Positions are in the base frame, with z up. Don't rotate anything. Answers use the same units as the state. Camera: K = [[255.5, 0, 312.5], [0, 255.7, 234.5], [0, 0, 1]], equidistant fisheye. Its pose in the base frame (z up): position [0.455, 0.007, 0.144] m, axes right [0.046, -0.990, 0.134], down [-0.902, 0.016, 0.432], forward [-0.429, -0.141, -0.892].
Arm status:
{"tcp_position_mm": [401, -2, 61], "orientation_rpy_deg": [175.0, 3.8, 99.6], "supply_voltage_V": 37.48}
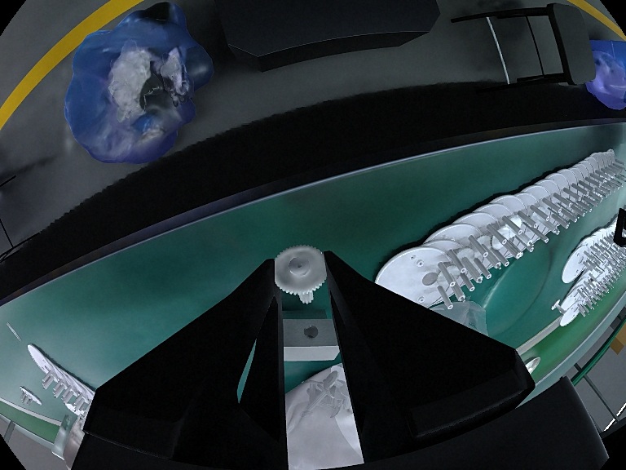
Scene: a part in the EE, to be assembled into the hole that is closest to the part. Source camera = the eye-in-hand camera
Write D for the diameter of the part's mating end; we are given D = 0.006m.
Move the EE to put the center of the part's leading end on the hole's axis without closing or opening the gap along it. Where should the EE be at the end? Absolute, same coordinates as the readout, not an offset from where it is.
[400, -6, 64]
